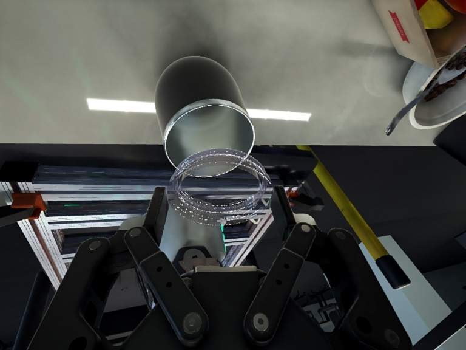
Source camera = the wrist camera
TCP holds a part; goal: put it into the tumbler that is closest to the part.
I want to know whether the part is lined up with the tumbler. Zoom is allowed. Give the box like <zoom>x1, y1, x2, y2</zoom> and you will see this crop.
<zoom>140, 30, 310, 200</zoom>
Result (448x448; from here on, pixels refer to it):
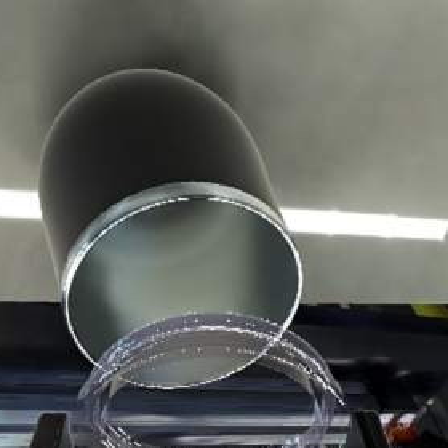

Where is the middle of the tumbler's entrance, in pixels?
(188, 305)

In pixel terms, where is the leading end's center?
(211, 399)

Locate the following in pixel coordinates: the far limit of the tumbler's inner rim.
(210, 379)

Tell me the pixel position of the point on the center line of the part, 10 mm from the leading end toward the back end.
(212, 425)

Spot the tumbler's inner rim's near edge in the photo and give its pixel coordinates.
(158, 205)

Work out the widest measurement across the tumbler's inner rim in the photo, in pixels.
231

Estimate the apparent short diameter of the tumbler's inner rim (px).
178

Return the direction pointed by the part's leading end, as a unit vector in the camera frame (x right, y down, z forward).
[-0.05, -0.74, 0.67]

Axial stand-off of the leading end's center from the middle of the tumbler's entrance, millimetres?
33.6 mm

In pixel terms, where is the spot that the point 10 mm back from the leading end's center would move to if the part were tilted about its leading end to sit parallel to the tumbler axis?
(219, 424)

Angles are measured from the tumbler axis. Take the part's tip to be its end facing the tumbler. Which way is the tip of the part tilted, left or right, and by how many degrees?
Right, 12 degrees

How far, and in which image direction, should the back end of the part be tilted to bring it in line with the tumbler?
12° to the right

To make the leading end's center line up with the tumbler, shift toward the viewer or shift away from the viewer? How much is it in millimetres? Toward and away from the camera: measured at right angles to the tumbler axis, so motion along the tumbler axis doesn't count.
8.8 mm toward

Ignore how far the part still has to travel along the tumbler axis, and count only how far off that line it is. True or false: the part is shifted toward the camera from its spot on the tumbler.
False
